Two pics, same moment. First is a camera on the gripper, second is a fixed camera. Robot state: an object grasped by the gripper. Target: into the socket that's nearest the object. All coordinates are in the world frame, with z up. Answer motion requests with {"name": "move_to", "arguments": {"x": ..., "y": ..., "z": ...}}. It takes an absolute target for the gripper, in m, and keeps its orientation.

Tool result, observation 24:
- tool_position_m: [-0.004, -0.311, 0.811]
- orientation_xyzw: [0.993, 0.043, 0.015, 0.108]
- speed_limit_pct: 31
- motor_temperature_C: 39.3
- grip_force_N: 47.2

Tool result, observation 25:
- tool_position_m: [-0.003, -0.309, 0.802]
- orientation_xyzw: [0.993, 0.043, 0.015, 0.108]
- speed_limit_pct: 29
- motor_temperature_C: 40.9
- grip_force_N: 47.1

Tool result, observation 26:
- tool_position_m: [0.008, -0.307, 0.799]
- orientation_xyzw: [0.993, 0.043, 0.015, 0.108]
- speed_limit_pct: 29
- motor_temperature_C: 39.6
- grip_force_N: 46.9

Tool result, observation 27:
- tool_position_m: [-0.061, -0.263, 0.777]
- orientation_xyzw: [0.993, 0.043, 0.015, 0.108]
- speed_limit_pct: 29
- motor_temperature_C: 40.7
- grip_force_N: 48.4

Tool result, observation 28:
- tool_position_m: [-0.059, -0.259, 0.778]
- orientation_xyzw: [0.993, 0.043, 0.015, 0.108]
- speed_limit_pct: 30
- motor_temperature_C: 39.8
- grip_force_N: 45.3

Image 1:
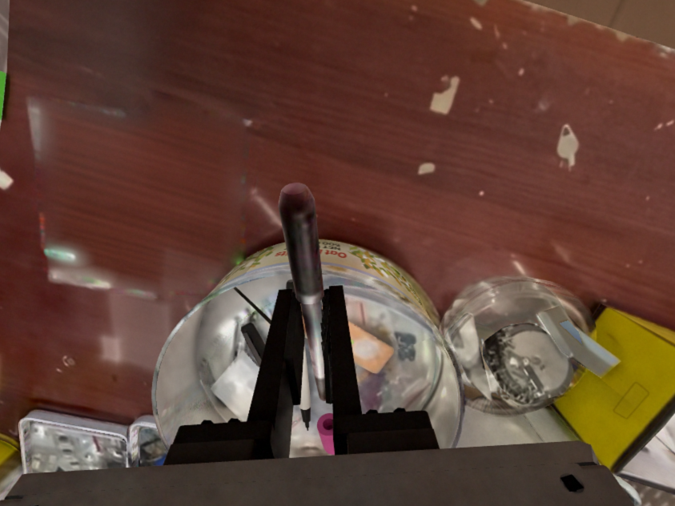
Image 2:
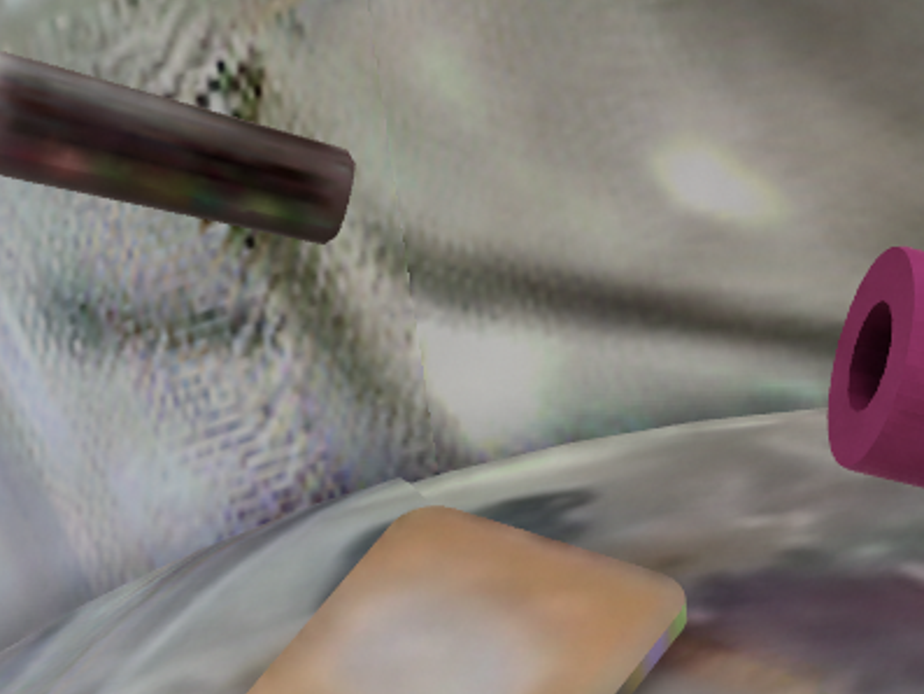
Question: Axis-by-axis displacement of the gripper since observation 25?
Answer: [-0.056, 0.050, -0.024]
